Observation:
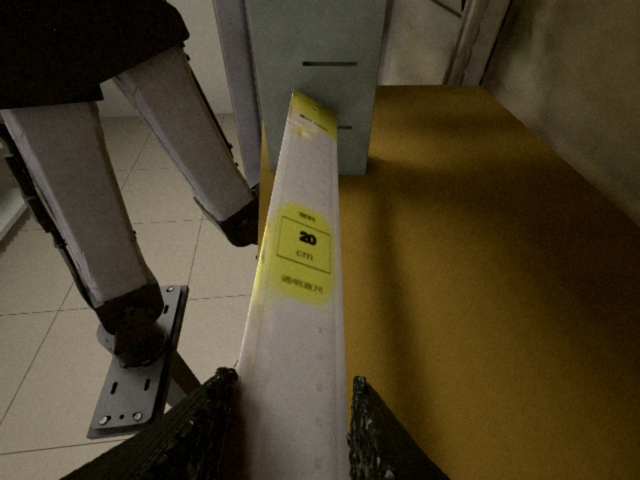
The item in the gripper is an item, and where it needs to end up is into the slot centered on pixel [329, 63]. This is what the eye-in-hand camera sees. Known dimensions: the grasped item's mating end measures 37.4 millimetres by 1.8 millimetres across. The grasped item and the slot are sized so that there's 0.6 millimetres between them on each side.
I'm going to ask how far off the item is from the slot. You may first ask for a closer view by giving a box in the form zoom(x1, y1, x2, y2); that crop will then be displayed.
zoom(180, 20, 390, 230)
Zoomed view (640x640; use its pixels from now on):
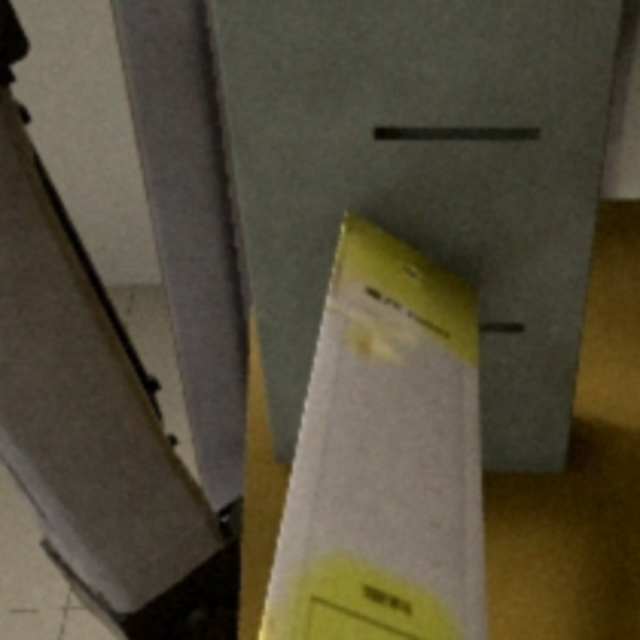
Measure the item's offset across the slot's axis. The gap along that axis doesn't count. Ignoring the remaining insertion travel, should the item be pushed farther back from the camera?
No.
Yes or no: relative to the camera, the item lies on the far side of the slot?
Yes
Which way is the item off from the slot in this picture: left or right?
left
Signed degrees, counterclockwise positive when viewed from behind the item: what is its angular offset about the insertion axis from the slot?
-31
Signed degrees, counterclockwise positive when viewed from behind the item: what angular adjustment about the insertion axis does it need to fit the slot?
+31
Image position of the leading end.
(413, 251)
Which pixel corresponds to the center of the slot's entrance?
(456, 133)
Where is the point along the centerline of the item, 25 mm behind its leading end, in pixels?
(410, 298)
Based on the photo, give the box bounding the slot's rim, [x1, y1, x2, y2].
[372, 126, 539, 140]
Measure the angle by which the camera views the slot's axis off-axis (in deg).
17
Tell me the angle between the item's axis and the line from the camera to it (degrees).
23
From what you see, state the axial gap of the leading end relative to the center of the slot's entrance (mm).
3
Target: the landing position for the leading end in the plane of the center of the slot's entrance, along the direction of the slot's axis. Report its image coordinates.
(413, 247)
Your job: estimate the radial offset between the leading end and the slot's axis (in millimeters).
28
